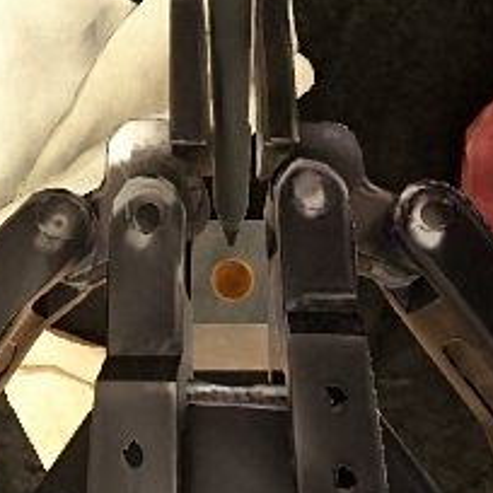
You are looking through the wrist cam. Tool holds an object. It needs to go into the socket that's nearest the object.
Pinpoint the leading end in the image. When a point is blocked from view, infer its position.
(231, 243)

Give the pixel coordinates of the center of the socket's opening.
(232, 279)

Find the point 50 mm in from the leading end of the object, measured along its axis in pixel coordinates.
(230, 126)

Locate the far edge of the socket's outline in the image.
(232, 260)

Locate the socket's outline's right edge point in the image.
(251, 280)

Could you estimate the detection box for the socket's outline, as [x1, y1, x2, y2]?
[213, 261, 251, 298]

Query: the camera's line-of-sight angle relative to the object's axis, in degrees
36°

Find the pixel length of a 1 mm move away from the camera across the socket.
3.2

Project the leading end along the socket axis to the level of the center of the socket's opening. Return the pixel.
(231, 258)

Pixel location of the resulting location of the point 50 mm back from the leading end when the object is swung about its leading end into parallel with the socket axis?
(231, 146)

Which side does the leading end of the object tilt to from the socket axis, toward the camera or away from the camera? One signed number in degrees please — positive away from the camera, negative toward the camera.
-8

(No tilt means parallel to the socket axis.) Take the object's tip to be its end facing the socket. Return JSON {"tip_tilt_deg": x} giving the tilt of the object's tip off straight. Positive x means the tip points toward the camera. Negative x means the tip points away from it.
{"tip_tilt_deg": 8}

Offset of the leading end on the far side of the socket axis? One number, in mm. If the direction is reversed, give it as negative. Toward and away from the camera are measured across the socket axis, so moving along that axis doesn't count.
7

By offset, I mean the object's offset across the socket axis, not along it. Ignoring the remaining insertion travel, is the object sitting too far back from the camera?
Yes.

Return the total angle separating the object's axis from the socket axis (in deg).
8°
